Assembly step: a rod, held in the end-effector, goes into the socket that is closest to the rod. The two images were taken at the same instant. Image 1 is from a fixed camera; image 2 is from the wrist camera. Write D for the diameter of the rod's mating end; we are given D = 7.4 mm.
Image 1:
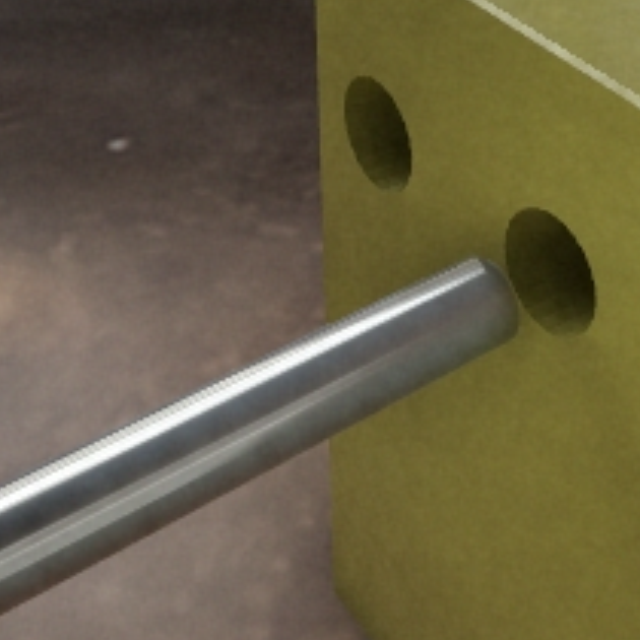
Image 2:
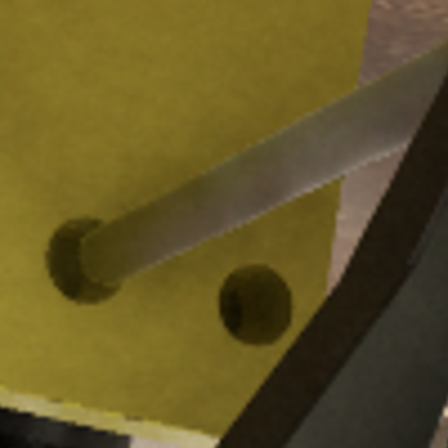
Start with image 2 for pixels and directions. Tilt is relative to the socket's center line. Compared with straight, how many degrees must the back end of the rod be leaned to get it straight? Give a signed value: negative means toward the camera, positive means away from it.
-11°
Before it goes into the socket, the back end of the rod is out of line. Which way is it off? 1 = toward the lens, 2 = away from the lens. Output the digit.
2
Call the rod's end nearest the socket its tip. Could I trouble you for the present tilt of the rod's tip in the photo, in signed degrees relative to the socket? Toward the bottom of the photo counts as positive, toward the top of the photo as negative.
+8°
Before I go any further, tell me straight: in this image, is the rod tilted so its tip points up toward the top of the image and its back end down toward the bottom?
No
